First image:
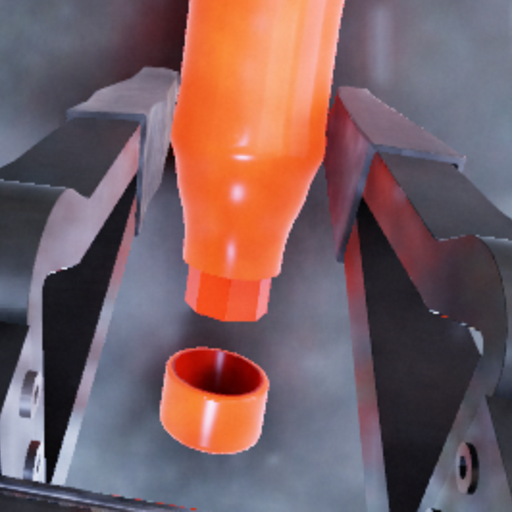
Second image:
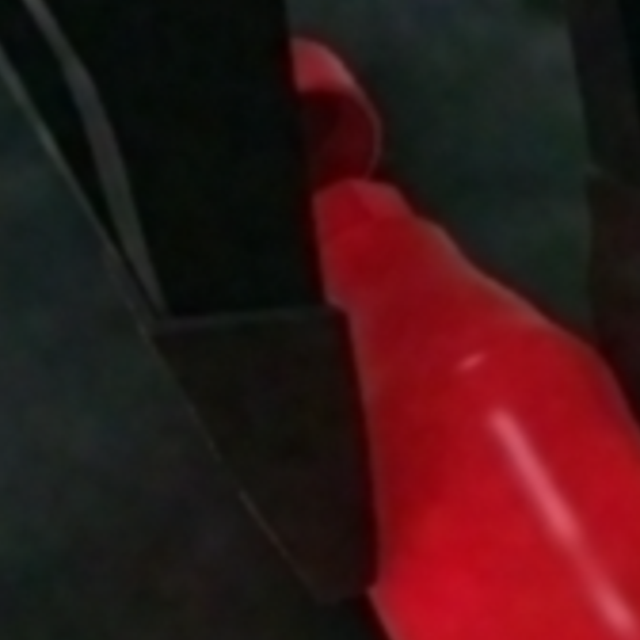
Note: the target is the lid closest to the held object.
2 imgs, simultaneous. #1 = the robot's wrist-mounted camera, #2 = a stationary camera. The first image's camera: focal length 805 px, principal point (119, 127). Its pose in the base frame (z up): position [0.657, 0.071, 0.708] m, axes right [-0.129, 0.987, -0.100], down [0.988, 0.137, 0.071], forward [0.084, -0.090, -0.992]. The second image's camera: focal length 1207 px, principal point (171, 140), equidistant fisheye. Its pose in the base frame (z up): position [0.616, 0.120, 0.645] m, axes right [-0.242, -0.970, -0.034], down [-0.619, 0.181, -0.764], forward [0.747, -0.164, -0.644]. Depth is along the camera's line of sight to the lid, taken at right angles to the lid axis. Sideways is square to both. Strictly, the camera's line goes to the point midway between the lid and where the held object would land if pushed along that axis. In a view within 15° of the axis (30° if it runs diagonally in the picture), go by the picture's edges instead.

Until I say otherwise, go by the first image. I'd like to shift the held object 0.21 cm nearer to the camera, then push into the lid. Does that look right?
Yes. It's already straight, so go ahead.
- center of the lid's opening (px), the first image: (217, 371)
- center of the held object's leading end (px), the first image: (225, 306)
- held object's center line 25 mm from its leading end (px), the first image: (241, 183)
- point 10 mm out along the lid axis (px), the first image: (224, 324)
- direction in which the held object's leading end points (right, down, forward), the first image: [-0.10, 0.98, 0.17]
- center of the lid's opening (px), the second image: (302, 157)
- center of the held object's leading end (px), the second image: (342, 235)
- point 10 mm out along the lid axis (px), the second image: (331, 205)
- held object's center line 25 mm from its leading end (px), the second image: (436, 393)
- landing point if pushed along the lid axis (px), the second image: (304, 172)
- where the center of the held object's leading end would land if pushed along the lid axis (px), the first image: (216, 366)
